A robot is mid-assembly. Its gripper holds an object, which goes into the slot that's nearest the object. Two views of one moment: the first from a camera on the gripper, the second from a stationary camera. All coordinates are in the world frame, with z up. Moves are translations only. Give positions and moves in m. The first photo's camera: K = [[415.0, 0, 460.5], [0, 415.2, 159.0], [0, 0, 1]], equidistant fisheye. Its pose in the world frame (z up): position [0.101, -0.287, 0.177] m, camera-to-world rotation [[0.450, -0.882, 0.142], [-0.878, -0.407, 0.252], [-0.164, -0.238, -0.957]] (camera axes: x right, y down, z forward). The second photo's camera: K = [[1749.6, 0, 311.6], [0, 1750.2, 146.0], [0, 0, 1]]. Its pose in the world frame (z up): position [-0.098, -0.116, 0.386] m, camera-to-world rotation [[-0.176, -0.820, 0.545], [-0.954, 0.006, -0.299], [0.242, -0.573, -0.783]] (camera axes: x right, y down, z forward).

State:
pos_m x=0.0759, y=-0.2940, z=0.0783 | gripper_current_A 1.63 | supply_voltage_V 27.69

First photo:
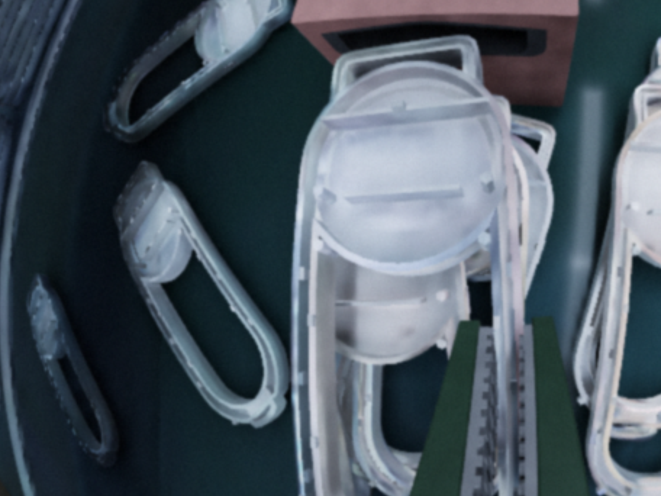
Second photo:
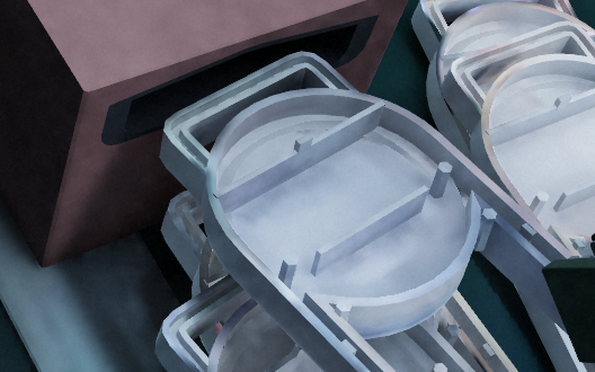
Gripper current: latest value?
1.63 A

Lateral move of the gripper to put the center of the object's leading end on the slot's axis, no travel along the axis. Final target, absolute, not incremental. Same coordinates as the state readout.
x=0.0785, y=-0.3006, z=0.0778
